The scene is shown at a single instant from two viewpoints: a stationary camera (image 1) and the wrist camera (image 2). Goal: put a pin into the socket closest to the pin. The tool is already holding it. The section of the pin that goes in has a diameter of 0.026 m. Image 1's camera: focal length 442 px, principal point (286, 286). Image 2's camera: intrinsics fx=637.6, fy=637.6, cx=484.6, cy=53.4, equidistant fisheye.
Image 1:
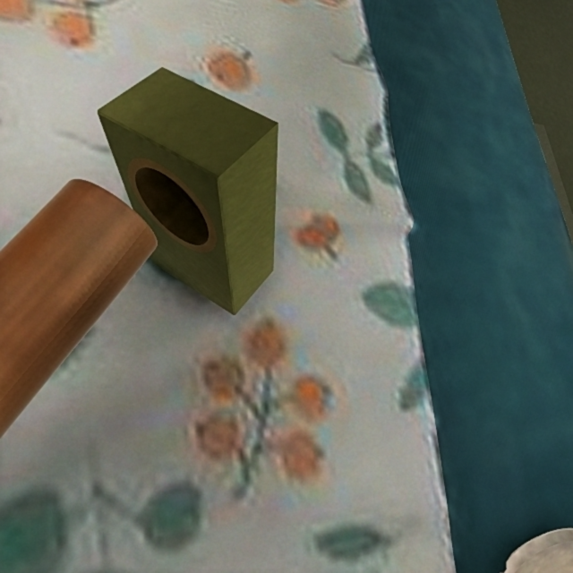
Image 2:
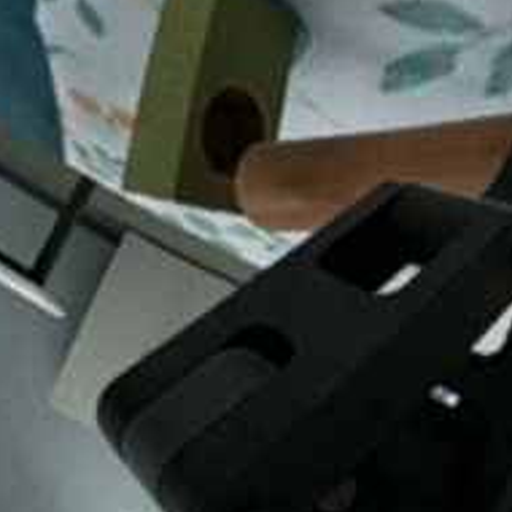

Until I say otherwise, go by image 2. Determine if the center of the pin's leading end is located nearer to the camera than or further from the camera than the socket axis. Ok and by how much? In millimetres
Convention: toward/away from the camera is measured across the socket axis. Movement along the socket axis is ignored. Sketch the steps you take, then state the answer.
Image 2: leading end at (264, 186), socket at (234, 133)
Image 1: leading end at (118, 212), socket at (171, 208)
Let g be the gap along the axis, d the offset away from image 2's camera, and s the offset downward in image 2
s ≈ 15.7 mm
In image 2 it looks 9.1 mm out along the axis: 0.71 g + 0.7 d - 0.04 s = 9.1
In image 1 it looks -8.0 mm across the axis (down is positive): -0.69 d - 0.72 s = -8.0
Solving: g = 18.4 mm, d = -4.8 mm
So: 4.8 mm nearer
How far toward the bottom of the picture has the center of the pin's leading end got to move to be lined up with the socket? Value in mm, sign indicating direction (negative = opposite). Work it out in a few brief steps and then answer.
Leading end at (264, 186), socket at (234, 133)
Gap along the axis ≈ 18.5 mm
Pushed straight in, it lands at (221, 181)
Its miss has a component of 49.7 px toward the bottom of the picture
Scale that way ≈ 3.17 px/mm
Offset = 49.7 / 3.17 = 15.7 mm
So: -15.7
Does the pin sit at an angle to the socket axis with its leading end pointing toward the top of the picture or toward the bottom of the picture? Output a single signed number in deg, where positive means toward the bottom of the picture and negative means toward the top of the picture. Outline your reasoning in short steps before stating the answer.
Leading end at (264, 186)
50 mm back along its center line: (402, 176)
If it were straight, that would be at (411, 199)
The difference has a component of 22.5 px toward the top of the picture
At about 3.96 px/mm, that's 22.5 / 3.96 = 5.7 mm
Its tail end leans asin(5.7 / 50) = 7° that way, so its leading end points toward the bottom of the picture
So: 7
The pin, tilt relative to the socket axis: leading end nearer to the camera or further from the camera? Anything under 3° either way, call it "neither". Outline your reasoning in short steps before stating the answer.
If it were straight, the pin would be seen about 48° from end-on
It's seen about 43° from end-on
Its tail end leans 48 - 43 = 5° nearer to the camera, so its leading end points further from the camera
So: further
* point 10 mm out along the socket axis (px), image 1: (149, 228)
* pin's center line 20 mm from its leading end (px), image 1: (66, 272)
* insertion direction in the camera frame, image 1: [0.56, -0.69, 0.46]
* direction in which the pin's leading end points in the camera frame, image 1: [0.48, -0.78, 0.40]
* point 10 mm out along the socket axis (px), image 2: (257, 134)
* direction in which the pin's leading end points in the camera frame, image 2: [-0.89, 0.17, 0.43]
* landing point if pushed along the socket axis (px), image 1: (167, 172)
